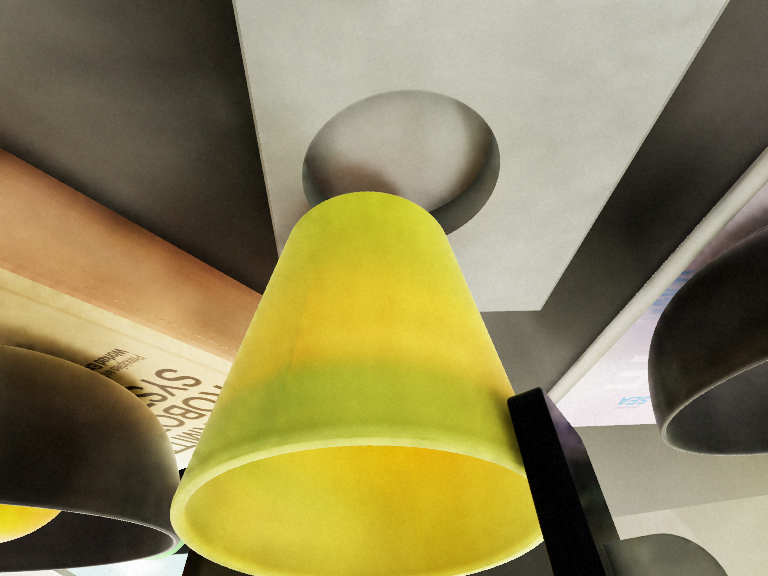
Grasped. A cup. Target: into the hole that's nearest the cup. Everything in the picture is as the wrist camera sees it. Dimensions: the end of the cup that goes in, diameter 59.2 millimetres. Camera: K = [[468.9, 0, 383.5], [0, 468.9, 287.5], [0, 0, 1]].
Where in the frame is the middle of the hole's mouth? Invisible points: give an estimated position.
(401, 182)

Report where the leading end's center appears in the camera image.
(368, 260)

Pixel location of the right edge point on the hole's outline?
(500, 172)

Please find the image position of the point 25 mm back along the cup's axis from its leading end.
(368, 314)

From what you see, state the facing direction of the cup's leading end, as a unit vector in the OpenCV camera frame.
[-0.02, -0.69, 0.72]

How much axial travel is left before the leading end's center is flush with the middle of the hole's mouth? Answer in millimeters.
7 mm

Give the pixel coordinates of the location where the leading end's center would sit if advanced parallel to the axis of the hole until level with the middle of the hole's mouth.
(367, 244)

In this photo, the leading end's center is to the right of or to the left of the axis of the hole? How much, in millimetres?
13 mm left

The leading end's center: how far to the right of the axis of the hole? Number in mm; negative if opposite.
-13

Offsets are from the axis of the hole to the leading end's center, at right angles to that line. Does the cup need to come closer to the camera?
Yes.

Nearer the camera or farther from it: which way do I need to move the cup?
Nearer the camera.

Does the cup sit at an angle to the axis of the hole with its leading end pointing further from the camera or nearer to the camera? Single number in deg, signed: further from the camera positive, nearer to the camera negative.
+11

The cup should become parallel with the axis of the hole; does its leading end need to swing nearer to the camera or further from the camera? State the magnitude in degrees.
11° nearer

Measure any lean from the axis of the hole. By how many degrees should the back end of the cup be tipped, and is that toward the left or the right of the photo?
2°, toward the right.

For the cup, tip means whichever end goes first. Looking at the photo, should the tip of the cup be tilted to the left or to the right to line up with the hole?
To the left.

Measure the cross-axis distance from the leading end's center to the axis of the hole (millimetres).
30
